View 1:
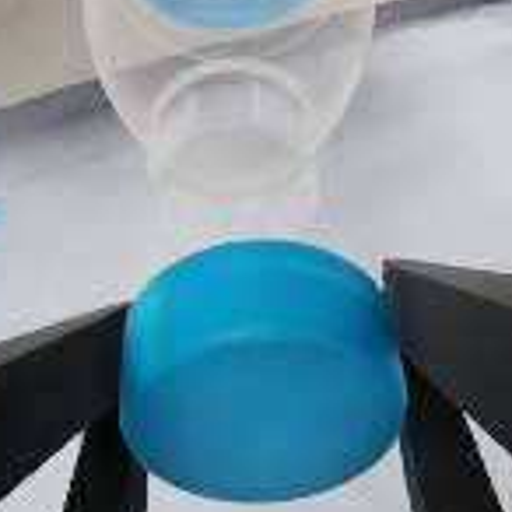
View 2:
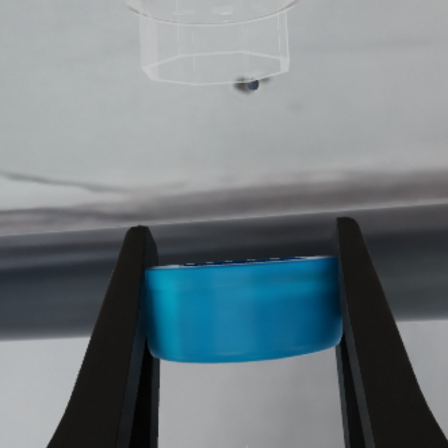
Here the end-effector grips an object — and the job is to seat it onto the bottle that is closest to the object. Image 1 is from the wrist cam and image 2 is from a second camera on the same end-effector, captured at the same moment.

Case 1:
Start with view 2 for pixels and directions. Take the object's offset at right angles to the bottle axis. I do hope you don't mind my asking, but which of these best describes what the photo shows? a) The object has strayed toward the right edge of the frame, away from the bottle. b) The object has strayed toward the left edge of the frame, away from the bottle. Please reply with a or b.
a
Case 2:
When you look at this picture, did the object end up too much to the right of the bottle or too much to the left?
right
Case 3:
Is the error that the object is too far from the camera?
No
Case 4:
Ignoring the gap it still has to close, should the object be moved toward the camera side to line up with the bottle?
No
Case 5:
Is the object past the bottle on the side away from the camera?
No
